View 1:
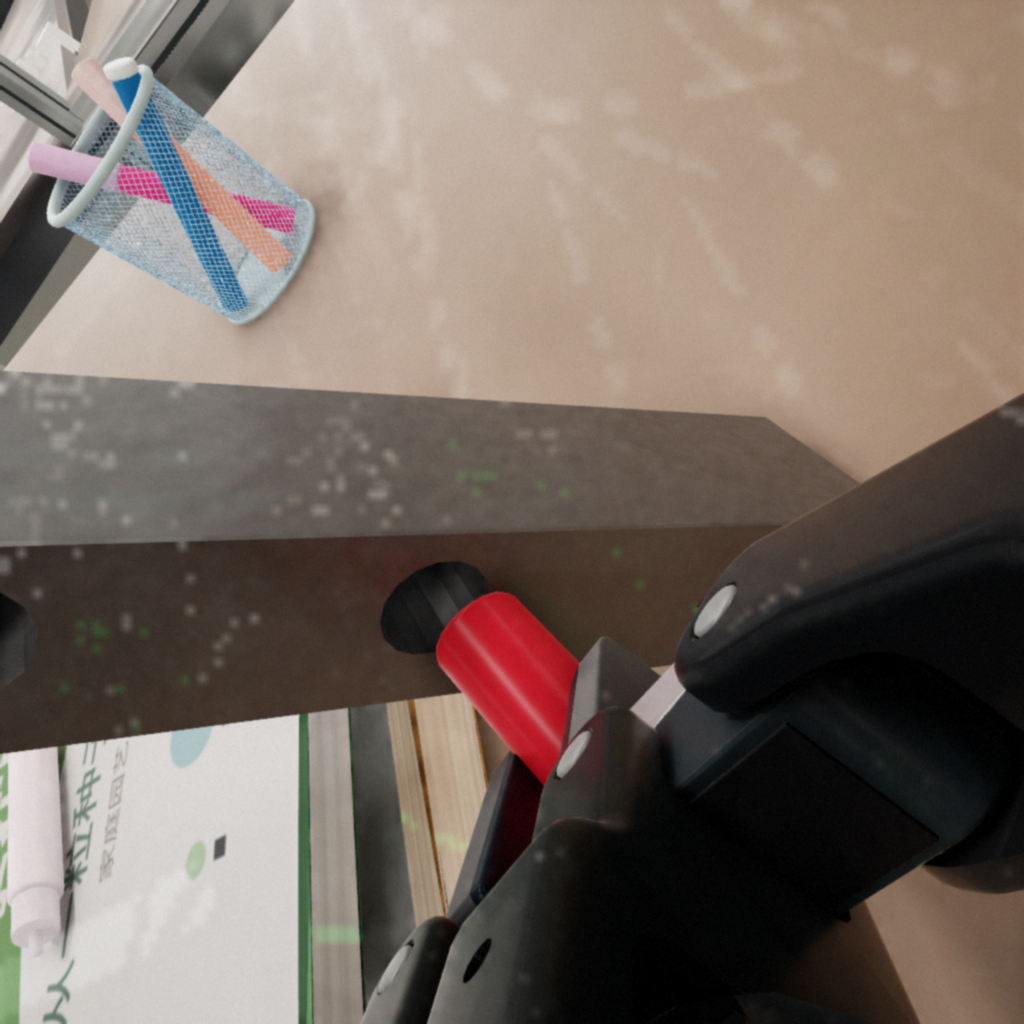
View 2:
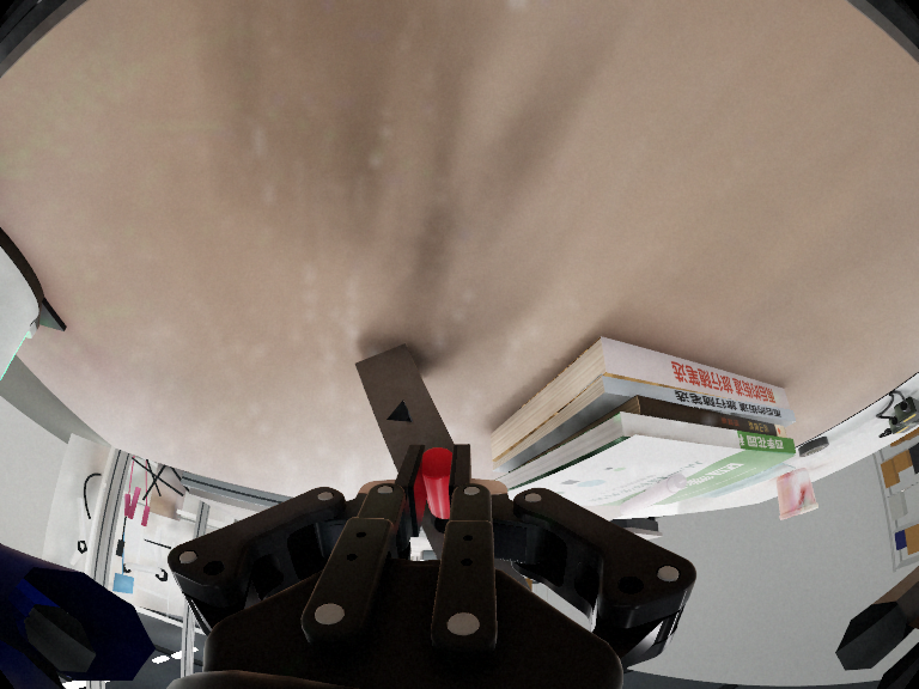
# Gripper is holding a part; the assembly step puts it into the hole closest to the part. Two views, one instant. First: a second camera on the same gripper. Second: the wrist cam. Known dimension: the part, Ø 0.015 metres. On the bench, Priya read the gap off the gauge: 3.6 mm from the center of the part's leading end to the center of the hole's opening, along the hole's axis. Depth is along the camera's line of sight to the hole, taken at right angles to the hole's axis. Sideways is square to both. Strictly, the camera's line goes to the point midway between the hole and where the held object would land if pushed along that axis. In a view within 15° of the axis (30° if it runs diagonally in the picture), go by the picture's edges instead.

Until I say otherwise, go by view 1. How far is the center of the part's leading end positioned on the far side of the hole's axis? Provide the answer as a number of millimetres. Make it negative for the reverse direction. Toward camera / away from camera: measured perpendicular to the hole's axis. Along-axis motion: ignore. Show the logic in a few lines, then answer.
Leading end at (473, 626), hole at (435, 609)
Gap along the axis ≈ 3.6 mm
Pushed straight in, it lands at (463, 611)
Its miss has a component of 16.9 px away from the camera
Scale that way ≈ 4.62 px/mm
Offset = 16.9 / 4.62 = 3.7 mm
Final answer: 3.7

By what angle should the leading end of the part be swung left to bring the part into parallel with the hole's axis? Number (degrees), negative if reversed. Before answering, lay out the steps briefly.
Leading end at (473, 626)
10 mm back along its center line: (514, 672)
If it were straight, that would be at (501, 671)
The difference has a component of 10.9 px right
At about 7.12 px/mm, that's 10.9 / 7.12 = 1.5 mm
Its tail end leans asin(1.5 / 10) = 9° that way, so its leading end points left
Final answer: -9

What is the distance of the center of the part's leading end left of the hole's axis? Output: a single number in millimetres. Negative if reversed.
-3.3

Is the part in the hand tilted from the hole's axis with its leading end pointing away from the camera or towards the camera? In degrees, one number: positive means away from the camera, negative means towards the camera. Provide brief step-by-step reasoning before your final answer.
If it were straight, the part would be seen about 48° from end-on
It's seen about 62° from end-on
Its tail end leans 62 - 48 = 14° away from the camera, so its leading end points towards the camera
Final answer: -14
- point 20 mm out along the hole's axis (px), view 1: (491, 703)
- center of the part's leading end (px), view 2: (445, 506)
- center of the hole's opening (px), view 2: (448, 516)
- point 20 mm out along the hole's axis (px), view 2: (446, 510)
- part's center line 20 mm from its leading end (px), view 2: (441, 486)
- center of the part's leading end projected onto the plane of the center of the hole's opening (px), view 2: (446, 507)

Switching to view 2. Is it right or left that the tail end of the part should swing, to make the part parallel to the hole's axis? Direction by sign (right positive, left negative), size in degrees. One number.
2

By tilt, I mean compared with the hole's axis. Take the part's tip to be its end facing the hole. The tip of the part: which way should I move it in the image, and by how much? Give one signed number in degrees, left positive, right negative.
2°

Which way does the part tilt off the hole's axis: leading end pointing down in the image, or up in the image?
down

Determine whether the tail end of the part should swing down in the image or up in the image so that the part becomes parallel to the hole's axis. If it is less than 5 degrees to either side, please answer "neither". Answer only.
down

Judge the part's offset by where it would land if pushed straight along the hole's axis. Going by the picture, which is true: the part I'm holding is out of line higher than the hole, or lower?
higher

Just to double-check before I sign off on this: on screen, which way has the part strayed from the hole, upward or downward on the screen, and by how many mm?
Upward, 4.8 mm
